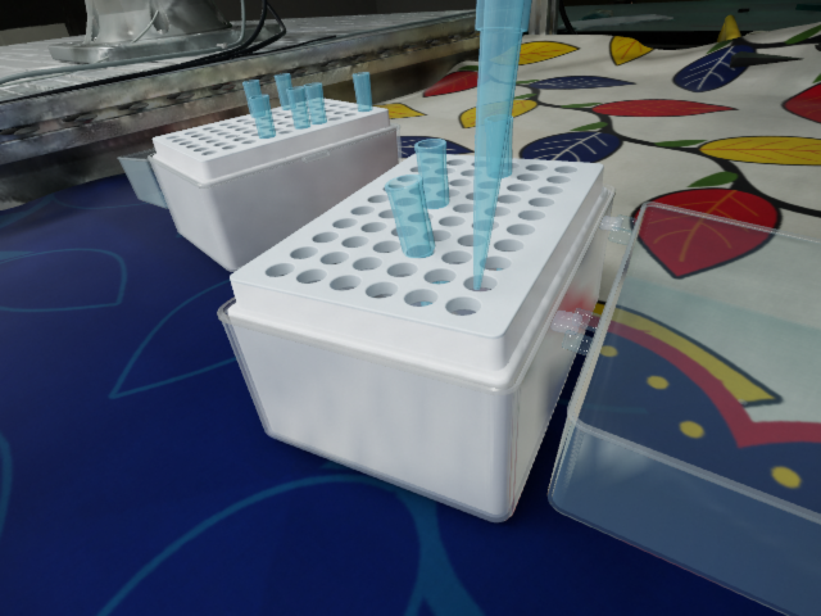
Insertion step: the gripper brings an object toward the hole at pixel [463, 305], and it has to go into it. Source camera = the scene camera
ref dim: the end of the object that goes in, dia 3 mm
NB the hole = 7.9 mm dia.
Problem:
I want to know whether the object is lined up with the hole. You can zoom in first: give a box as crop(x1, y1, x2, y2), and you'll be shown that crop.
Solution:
crop(380, 160, 590, 370)
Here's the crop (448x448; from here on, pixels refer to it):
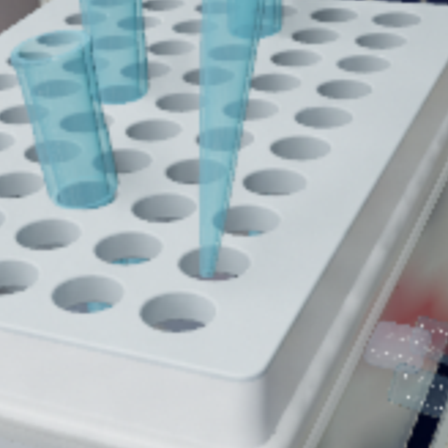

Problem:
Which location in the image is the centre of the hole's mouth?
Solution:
(178, 310)

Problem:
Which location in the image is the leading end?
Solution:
(207, 273)

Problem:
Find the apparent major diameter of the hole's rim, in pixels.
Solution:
75 px

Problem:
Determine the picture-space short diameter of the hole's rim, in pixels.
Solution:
41 px

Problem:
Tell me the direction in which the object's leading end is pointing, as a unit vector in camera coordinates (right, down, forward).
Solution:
[-0.01, 0.83, 0.56]

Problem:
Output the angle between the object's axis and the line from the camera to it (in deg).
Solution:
58°

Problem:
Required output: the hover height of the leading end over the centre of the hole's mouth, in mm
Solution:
1.6 mm

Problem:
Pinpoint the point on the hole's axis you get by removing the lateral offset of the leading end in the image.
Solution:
(177, 297)

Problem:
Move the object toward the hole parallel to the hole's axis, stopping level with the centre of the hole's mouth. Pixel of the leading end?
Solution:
(207, 286)

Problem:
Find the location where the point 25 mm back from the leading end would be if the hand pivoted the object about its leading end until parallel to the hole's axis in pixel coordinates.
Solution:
(201, 46)

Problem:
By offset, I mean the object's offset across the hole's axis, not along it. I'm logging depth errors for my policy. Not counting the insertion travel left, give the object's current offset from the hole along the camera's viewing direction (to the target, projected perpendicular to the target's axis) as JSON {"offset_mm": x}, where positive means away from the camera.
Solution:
{"offset_mm": 4.4}

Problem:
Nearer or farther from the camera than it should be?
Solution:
farther
